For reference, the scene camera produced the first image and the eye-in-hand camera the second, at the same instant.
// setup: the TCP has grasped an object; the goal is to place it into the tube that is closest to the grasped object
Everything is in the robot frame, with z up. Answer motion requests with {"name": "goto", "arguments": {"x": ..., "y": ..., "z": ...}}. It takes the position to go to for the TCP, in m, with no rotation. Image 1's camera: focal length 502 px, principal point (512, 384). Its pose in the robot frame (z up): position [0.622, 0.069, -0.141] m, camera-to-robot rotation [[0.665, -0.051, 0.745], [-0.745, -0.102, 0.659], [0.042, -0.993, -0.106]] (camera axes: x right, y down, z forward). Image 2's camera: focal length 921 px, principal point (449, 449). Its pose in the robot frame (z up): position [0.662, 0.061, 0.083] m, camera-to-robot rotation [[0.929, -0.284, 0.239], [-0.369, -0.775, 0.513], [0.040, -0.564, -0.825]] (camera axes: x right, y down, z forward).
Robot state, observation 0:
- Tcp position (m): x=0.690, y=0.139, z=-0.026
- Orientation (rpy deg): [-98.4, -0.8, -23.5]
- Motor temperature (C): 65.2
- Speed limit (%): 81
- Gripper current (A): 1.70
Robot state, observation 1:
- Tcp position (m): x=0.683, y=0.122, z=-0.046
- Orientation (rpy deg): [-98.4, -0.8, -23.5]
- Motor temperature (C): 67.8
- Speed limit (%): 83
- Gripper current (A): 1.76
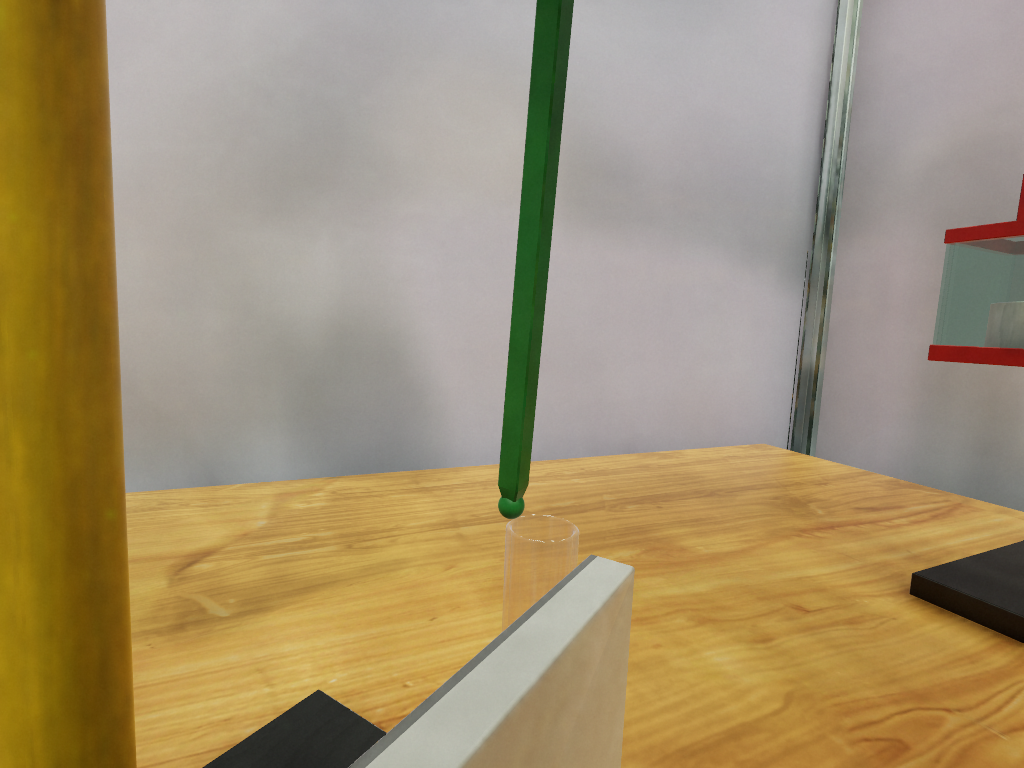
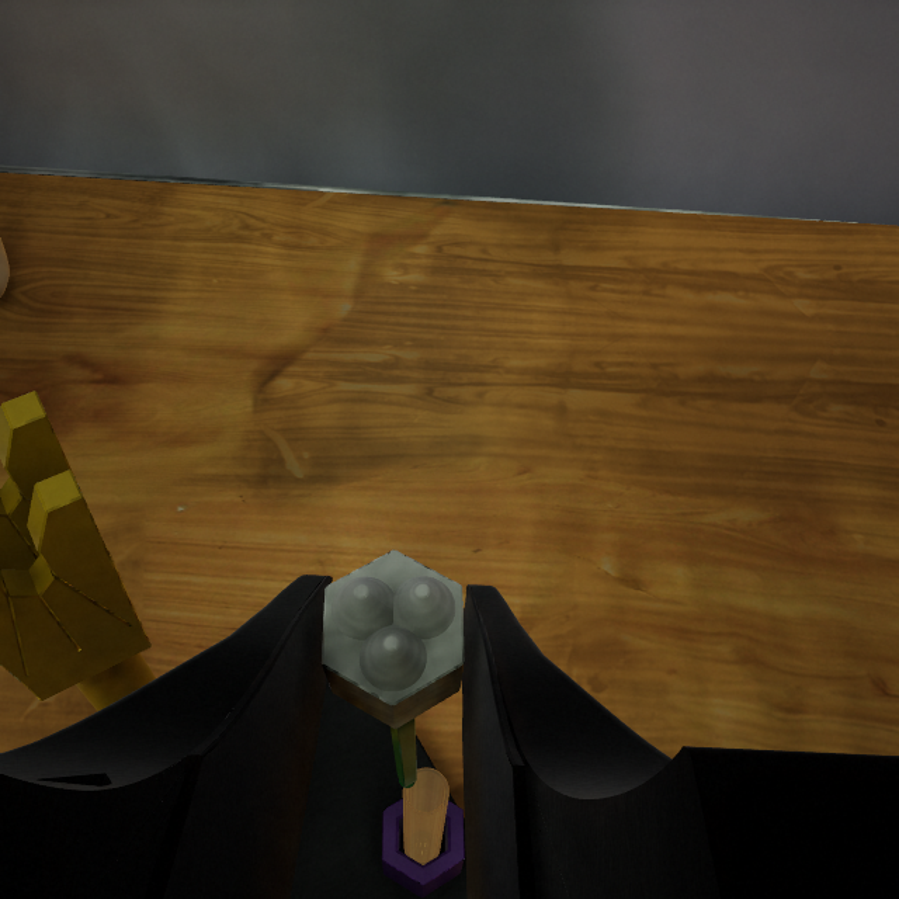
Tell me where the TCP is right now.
x=0.683, y=0.122, z=-0.046

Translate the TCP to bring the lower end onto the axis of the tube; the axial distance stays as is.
{"name": "goto", "arguments": {"x": 0.687, "y": 0.118, "z": -0.046}}

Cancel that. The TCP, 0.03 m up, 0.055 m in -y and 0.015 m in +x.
{"name": "goto", "arguments": {"x": 0.698, "y": 0.067, "z": -0.016}}
